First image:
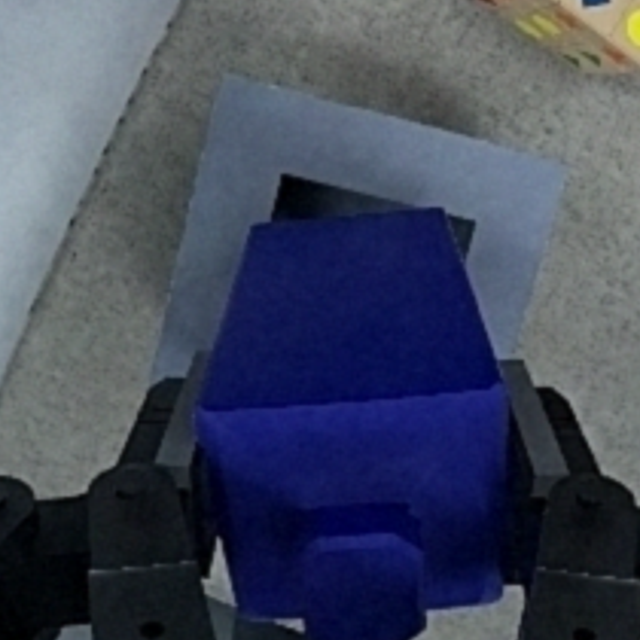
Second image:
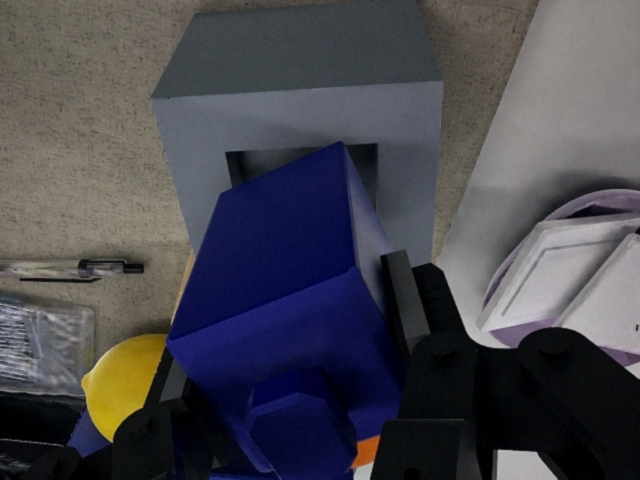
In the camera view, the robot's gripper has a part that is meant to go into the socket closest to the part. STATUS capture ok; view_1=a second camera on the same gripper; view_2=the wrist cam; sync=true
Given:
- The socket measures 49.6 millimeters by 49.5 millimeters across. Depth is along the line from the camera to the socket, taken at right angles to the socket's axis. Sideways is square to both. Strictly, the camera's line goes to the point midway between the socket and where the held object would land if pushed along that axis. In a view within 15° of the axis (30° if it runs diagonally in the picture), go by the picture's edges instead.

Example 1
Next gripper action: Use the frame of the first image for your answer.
Swing the part's rear end 8.1° right and 8.2° towards the camera, pivoting on its leading end. Roll it 20.6° clockwise, as seen from its rear end. Then guide it straight in.
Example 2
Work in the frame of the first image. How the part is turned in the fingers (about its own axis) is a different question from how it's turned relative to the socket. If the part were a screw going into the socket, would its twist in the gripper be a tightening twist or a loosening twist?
It would be a loosening twist of 7.1 degrees.
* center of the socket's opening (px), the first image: x=355, y=294
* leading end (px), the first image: x=355, y=302
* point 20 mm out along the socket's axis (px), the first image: x=363, y=316
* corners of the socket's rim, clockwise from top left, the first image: x=281, y=171, x=477, y=220, x=423, y=405, x=233, y=364
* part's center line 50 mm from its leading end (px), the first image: x=358, y=421
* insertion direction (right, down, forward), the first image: [-0.05, -0.09, 0.99]
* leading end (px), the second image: x=308, y=222
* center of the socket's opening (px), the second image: x=307, y=208
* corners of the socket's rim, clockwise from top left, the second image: x=224, y=150, x=378, y=142, x=379, y=258, x=247, y=264
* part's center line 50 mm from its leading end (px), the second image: x=305, y=309
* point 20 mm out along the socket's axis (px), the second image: x=305, y=246
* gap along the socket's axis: 8 mm
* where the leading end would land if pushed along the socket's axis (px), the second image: x=309, y=208
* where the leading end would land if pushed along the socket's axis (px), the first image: x=352, y=294
